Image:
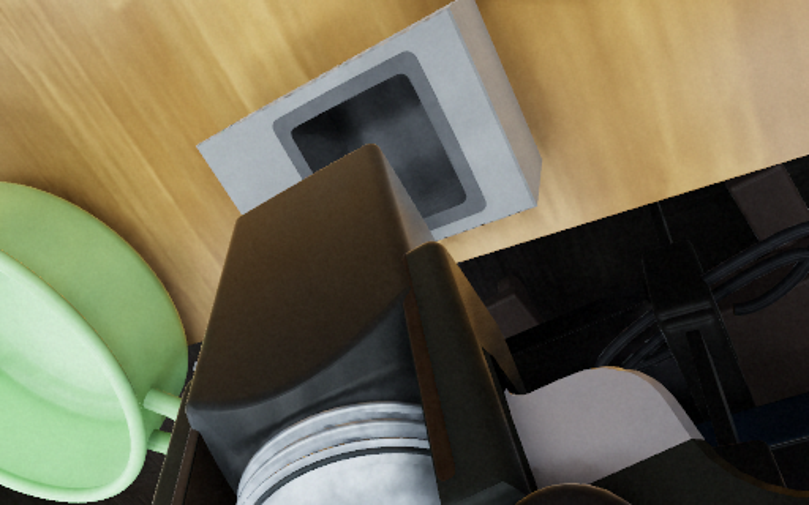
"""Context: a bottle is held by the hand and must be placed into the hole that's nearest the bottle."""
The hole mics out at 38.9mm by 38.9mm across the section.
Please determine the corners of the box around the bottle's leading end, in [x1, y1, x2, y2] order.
[229, 136, 448, 326]
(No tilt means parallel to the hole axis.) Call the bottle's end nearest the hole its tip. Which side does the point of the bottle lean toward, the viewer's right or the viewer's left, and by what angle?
The viewer's left, 23°
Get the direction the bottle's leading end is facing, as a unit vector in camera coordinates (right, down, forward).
[-0.14, -0.52, 0.84]
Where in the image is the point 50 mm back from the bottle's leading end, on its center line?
(364, 427)
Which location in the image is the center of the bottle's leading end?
(345, 240)
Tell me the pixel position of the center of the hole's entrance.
(377, 165)
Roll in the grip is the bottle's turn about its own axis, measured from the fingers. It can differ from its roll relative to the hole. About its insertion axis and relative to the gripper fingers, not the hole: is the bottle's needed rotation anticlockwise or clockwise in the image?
anticlockwise
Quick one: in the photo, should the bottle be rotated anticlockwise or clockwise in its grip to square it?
It should be rotated anticlockwise in its grip.
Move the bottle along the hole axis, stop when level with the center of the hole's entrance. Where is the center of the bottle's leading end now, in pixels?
(397, 167)
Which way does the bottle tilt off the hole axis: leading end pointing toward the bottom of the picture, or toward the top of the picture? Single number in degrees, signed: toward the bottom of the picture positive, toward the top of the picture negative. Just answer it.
-1
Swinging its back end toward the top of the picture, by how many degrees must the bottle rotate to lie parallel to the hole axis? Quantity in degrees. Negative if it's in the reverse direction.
+1
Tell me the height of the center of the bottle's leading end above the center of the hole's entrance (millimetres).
42.8 mm
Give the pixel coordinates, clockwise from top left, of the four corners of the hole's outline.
(287, 130), (405, 69), (470, 201), (355, 244)
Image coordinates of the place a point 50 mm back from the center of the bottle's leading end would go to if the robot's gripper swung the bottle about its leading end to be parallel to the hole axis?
(219, 416)
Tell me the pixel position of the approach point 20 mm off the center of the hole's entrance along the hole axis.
(354, 194)
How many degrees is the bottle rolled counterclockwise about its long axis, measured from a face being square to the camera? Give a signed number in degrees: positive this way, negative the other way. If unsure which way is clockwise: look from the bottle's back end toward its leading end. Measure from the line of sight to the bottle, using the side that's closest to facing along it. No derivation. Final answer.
+26
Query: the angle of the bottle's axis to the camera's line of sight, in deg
30°
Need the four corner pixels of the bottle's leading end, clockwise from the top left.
(229, 219), (374, 136), (448, 260), (320, 326)
